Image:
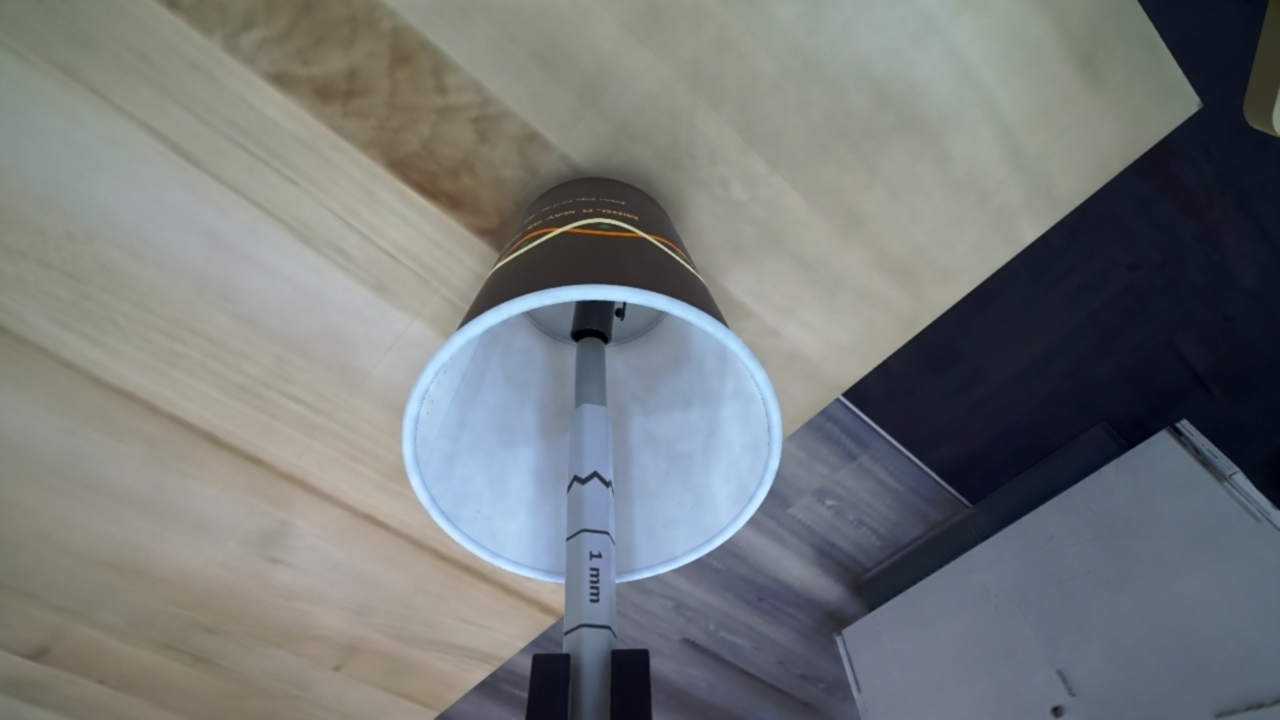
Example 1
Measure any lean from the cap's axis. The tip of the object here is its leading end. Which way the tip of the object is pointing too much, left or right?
It points too much to the left.

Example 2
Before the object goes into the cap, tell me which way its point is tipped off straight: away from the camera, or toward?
Away
